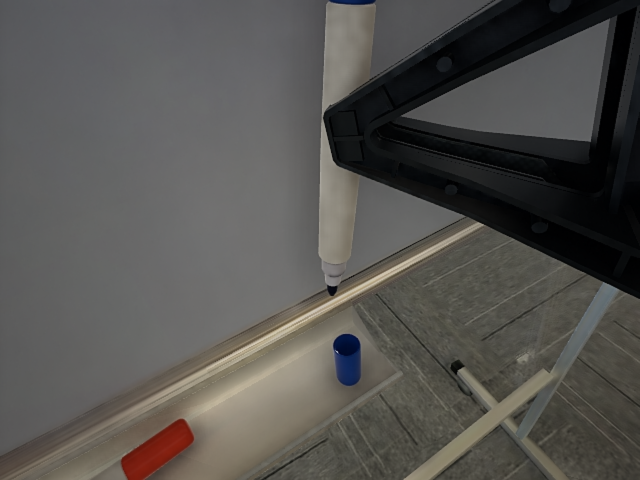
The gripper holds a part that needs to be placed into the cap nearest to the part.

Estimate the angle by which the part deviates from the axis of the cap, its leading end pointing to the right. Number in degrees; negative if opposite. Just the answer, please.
-6

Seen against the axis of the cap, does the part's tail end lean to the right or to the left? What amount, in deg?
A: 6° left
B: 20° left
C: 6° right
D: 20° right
C

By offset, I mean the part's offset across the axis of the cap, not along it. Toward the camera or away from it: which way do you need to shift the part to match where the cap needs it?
Toward

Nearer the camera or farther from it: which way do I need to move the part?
Nearer the camera.

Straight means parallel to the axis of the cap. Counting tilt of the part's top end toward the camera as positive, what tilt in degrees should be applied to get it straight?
2°

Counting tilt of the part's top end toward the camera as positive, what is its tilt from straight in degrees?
-2°
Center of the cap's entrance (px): (346, 344)
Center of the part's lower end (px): (331, 295)
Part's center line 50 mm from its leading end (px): (340, 174)
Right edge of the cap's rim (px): (358, 344)
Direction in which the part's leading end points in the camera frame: [-0.03, 0.78, 0.63]
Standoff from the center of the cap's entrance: 18.8 mm
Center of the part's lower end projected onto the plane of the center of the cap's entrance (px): (334, 325)
